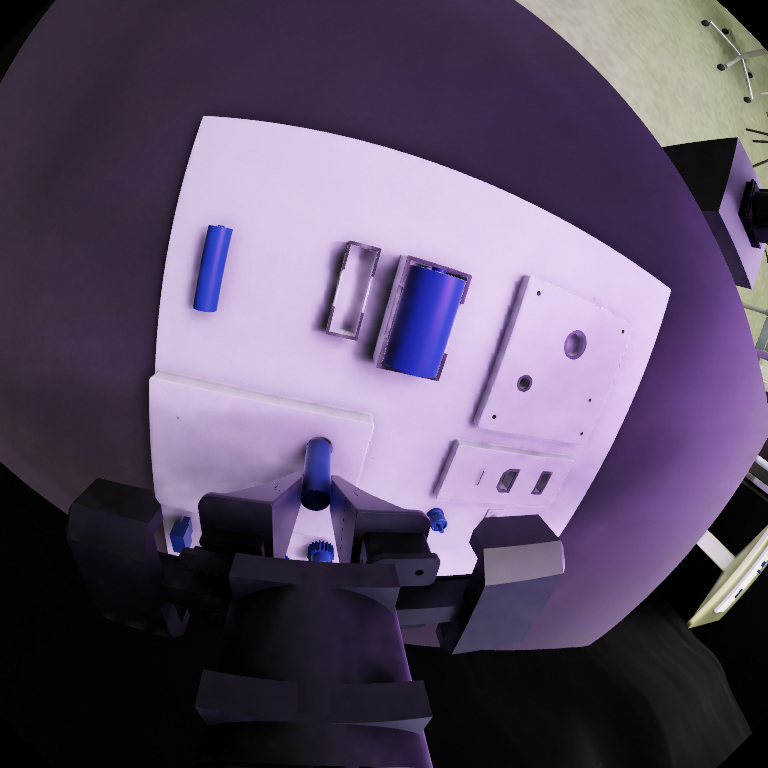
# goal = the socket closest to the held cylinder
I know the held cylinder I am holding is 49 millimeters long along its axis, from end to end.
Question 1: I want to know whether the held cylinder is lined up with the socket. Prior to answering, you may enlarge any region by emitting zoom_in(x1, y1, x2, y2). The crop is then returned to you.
zoom_in(270, 420, 370, 520)
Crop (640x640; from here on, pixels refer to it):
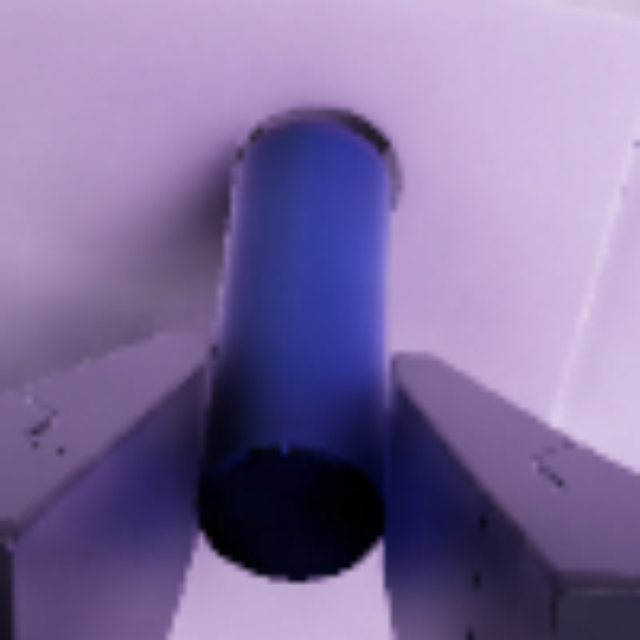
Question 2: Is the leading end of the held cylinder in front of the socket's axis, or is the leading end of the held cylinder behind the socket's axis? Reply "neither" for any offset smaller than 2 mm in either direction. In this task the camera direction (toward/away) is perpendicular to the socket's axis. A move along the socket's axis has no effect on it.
neither
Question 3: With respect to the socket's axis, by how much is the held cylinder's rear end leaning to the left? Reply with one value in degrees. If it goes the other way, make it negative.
1
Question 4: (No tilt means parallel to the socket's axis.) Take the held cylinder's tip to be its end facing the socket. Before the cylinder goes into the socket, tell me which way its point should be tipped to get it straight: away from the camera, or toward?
Away
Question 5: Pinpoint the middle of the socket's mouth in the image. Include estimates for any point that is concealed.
[317, 179]
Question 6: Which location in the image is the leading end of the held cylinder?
[313, 183]
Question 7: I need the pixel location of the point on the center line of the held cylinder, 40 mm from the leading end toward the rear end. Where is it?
[295, 448]
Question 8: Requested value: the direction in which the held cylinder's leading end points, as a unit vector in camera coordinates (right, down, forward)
[-0.12, -0.41, 0.90]
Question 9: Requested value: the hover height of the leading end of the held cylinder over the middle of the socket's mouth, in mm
2 mm
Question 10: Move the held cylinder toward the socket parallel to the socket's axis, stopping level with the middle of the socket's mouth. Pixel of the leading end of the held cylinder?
[313, 174]
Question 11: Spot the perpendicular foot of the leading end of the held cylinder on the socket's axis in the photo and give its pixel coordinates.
[317, 188]
